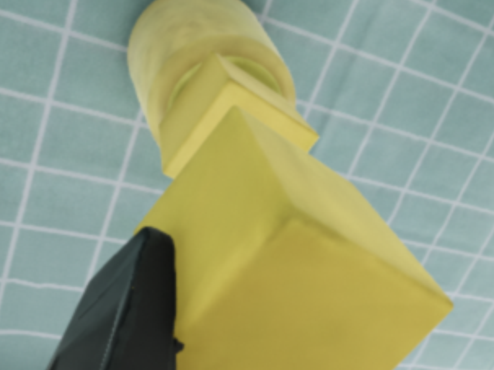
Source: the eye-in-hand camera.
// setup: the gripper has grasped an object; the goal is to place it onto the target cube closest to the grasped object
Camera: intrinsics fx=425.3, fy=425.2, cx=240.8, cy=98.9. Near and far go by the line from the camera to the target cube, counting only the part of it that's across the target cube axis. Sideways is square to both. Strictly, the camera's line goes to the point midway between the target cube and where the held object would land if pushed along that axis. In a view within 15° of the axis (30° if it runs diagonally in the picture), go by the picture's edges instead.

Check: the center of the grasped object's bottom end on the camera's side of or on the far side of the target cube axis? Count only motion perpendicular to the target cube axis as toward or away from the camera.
camera's side
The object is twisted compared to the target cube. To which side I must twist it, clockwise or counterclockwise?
Counterclockwise
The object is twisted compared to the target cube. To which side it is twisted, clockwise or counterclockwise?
Clockwise
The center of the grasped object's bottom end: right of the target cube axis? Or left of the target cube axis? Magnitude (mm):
4.3 mm left
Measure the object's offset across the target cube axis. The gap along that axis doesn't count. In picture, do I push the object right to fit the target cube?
Yes
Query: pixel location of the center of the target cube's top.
[243, 154]
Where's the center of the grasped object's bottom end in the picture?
[247, 206]
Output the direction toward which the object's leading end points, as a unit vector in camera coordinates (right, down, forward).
[-0.21, -0.35, 0.91]
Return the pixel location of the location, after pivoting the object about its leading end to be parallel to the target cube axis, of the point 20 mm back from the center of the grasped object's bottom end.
[273, 273]
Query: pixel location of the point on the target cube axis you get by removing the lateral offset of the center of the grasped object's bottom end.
[277, 225]
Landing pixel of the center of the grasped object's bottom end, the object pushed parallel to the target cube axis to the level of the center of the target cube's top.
[220, 138]
